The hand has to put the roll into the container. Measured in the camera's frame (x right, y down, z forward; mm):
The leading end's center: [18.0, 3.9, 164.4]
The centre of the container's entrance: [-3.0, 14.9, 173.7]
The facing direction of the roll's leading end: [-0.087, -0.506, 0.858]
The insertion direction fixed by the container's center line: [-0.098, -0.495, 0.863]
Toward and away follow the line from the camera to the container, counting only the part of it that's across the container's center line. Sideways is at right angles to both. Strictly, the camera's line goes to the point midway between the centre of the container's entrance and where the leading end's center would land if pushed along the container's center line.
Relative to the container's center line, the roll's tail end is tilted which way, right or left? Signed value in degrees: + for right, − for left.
-1

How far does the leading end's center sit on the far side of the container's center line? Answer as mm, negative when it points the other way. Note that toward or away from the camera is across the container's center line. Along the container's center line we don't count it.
-9.1

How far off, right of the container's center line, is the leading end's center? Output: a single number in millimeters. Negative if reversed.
23.3

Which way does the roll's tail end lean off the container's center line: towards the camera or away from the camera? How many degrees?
away, 1°
